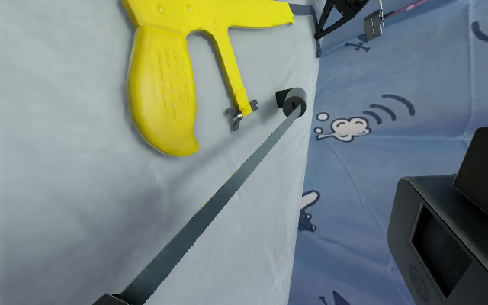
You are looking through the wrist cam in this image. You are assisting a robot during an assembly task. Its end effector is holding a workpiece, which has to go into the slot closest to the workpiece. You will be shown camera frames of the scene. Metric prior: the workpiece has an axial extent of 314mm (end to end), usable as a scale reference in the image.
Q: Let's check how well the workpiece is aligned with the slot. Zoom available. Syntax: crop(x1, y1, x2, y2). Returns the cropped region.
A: crop(250, 60, 350, 160)
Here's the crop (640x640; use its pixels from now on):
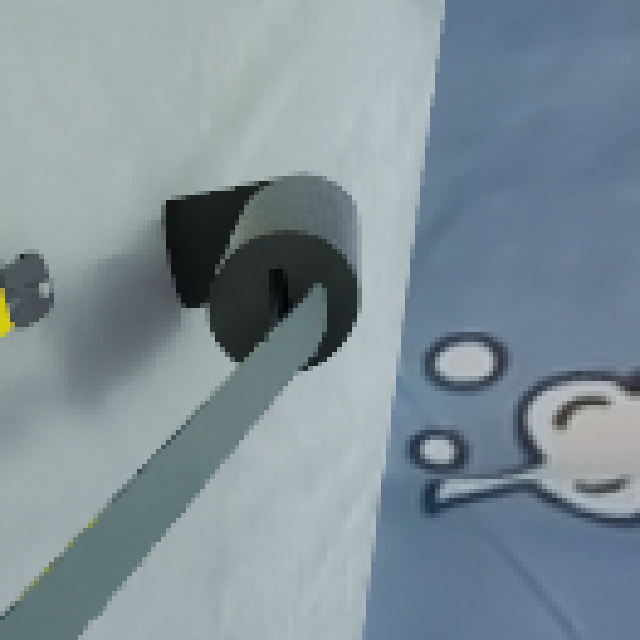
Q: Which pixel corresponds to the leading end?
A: [325, 307]
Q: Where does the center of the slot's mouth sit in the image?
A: [281, 306]
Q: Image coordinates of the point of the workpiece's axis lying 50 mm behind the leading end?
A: [228, 417]
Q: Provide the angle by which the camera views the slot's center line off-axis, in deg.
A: 17 degrees
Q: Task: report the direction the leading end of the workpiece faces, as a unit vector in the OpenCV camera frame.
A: [0.54, -0.53, 0.66]
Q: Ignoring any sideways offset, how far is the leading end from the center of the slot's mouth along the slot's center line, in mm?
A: Unclear from this far: about 0 to 16 mm. A closer look would help.
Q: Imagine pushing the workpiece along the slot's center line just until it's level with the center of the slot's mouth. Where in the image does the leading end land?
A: [326, 299]
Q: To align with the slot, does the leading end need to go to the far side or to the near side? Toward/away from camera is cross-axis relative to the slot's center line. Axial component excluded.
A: Far side
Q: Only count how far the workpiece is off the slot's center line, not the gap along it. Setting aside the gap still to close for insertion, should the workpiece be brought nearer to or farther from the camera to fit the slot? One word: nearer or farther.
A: farther
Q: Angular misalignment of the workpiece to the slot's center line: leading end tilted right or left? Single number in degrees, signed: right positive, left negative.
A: 14
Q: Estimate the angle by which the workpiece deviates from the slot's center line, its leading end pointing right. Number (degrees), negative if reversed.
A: 14
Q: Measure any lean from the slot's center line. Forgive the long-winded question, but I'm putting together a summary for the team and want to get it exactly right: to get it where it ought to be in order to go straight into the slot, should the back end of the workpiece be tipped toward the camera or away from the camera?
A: Toward
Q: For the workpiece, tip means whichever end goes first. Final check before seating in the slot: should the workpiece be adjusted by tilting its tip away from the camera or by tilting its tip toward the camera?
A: It should be adjusted by tilting its tip 4° away from the camera.
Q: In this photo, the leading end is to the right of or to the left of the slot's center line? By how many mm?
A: Right, 8 mm
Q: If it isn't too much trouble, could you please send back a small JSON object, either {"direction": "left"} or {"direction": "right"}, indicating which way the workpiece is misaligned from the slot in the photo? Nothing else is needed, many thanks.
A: {"direction": "right"}
